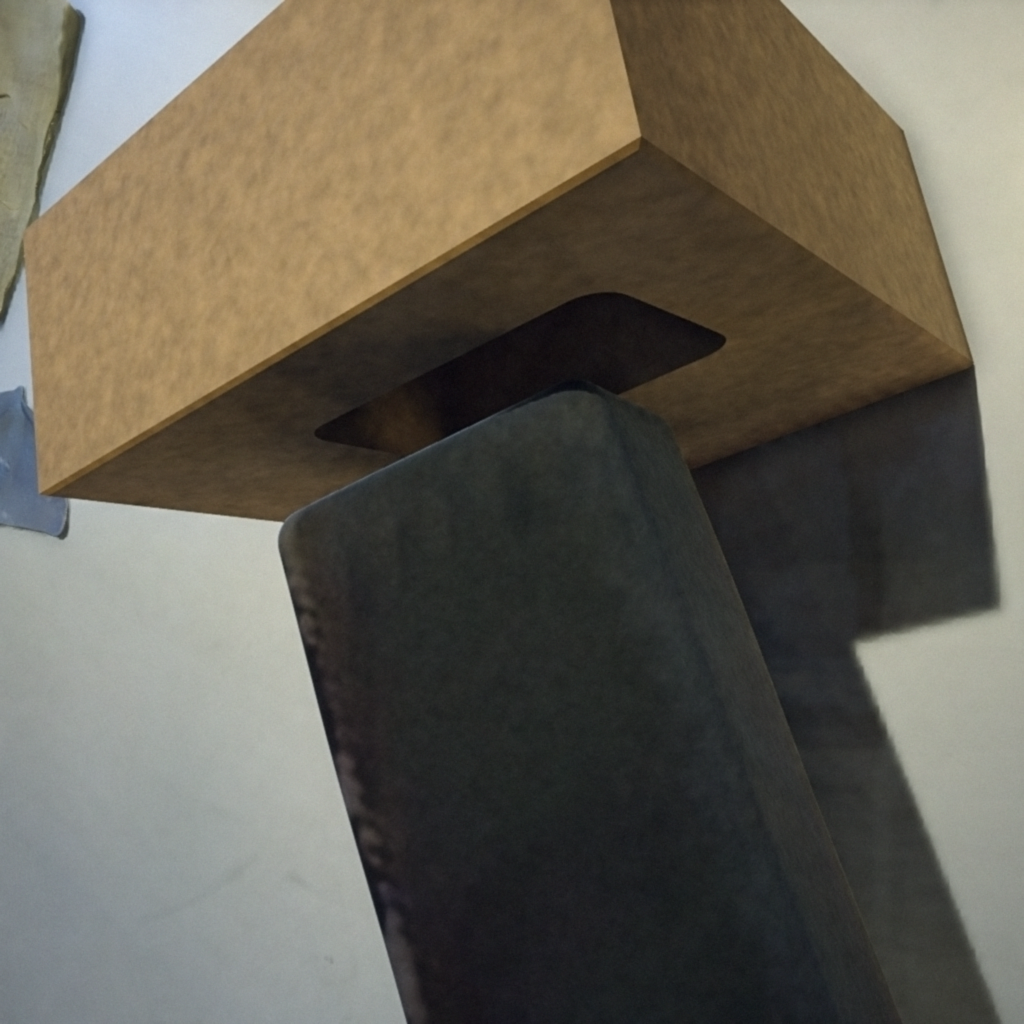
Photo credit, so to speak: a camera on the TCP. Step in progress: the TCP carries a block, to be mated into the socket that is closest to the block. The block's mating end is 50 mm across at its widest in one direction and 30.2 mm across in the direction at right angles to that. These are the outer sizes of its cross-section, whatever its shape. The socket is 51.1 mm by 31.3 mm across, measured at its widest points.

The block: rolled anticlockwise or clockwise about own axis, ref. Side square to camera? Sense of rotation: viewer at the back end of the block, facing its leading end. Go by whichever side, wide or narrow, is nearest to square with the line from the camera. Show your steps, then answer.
Across its leading end, its midline runs from [332, 527] to [617, 385]
Square to the camera, that would run from [300, 513] to [630, 408]
So it's rolled about 25° anticlockwise
Answer: anticlockwise
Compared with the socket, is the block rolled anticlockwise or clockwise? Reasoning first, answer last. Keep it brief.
Across its leading end, its midline runs from [332, 527] to [617, 385]
Matched to the socket, that would run from [353, 528] to [600, 379]
So it's rolled about 11° clockwise
Answer: clockwise
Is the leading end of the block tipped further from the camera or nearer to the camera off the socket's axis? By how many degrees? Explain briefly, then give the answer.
If it were straight, the block would be seen about 72° from end-on
It's seen about 71° from end-on
Its back end leans 72 - 71 = 1° nearer to the camera, so its leading end points further from the camera
Answer: further, 1°
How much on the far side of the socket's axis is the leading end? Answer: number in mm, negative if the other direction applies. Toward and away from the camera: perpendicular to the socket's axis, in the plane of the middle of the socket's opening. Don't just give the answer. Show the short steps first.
Leading end at [466, 460], socket at [515, 390]
Gap along the axis ≈ 7.6 mm
Pushed straight in, it lands at [457, 408]
Its miss has a component of 7.8 px further from the camera
Scale that way ≈ 2.67 px/mm
Offset = 7.8 / 2.67 = 2.9 mm
Answer: +2.9
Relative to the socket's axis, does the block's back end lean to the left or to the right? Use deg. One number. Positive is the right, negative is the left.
+8
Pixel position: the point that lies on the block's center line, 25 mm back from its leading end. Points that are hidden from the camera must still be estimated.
[522, 637]
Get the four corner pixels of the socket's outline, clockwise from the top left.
[300, 435], [604, 279], [738, 342], [454, 465]
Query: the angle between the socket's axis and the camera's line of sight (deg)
69°
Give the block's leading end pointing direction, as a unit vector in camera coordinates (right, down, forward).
[-0.30, -0.92, 0.27]
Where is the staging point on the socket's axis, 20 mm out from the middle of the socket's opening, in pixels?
[542, 533]
